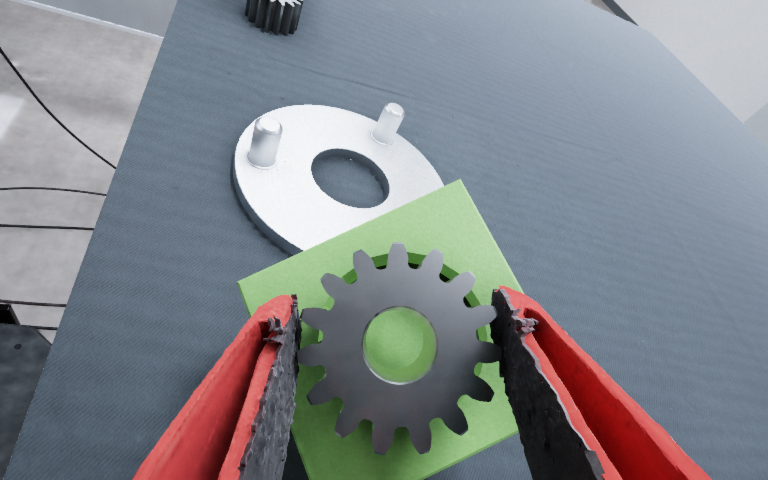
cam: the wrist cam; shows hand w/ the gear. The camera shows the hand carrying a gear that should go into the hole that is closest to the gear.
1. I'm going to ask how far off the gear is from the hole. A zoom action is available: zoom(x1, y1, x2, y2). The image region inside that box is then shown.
zoom(230, 130, 580, 480)
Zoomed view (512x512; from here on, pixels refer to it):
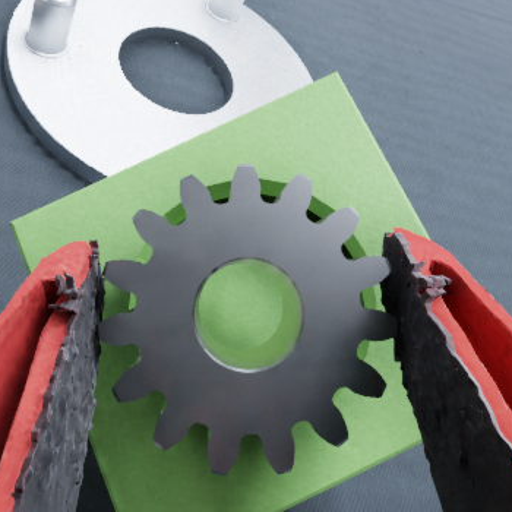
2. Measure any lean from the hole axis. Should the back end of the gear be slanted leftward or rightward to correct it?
It should be slanted leftward.
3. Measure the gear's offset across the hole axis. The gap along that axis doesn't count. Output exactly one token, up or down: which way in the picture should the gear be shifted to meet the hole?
up
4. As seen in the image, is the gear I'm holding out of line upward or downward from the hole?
downward
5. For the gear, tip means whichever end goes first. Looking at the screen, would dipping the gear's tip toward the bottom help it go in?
Yes
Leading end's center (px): [240, 306]
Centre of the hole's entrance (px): [251, 297]
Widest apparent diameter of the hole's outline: 252 px
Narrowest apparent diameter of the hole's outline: 244 px
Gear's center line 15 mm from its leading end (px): [244, 310]
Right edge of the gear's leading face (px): [359, 305]
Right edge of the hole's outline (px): [376, 297]
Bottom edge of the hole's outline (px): [252, 431]
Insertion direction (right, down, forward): [0.07, 0.25, 0.97]
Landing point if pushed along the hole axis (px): [242, 307]
